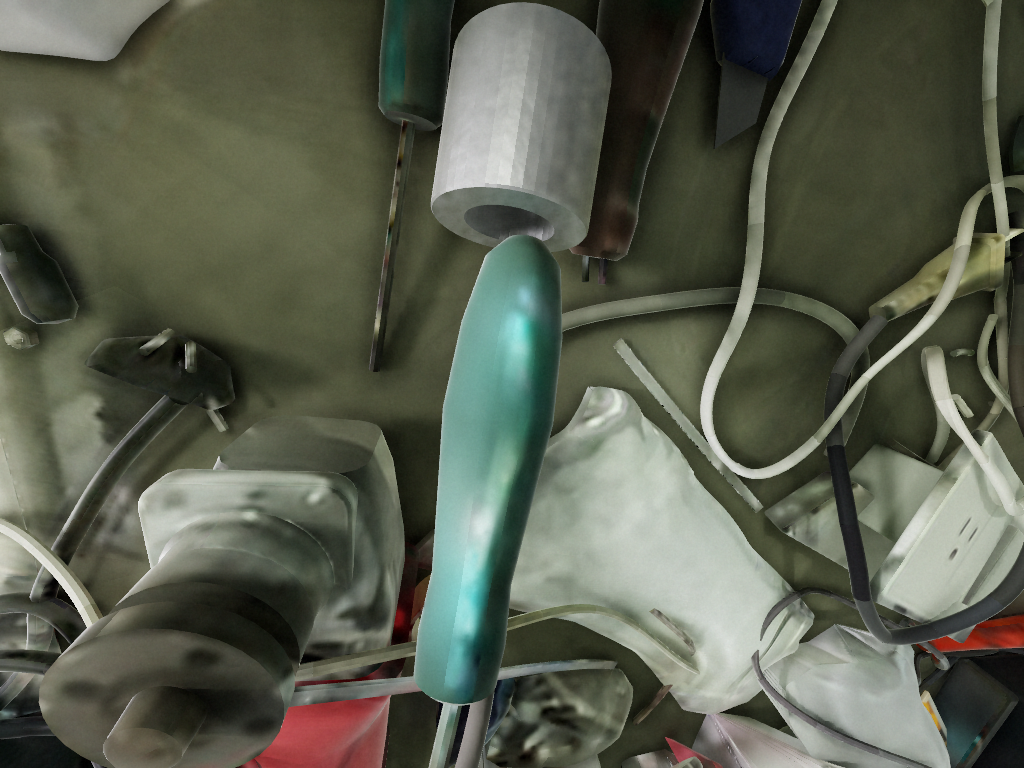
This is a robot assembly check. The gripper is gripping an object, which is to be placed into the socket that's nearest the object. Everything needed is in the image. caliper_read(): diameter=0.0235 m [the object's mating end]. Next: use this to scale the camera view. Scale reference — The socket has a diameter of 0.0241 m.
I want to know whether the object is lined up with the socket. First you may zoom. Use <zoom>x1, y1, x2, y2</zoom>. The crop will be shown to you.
<zoom>290, 130, 680, 520</zoom>
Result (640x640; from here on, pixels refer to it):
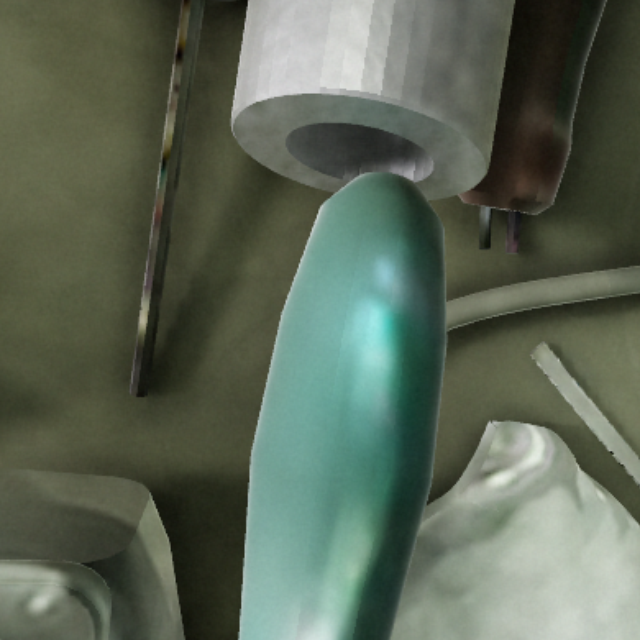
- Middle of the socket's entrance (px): (359,157)
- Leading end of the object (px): (390,184)
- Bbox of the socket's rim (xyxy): [285, 122, 433, 185]
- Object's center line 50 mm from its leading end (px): (337,471)
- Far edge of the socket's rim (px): (357,183)
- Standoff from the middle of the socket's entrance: 1.4 mm
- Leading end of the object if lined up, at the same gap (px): (358,166)
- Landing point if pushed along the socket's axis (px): (392,176)
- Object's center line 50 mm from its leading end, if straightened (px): (346,472)
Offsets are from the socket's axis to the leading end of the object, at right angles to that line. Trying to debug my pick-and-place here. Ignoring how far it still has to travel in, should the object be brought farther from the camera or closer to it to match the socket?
Closer
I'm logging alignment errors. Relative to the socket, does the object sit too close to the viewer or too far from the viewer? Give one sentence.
It sits too far from the viewer.
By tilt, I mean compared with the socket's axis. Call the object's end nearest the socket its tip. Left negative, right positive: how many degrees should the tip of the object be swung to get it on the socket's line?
-2°
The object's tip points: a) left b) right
b
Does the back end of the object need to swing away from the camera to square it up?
Yes
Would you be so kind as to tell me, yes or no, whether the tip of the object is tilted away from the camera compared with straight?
Yes
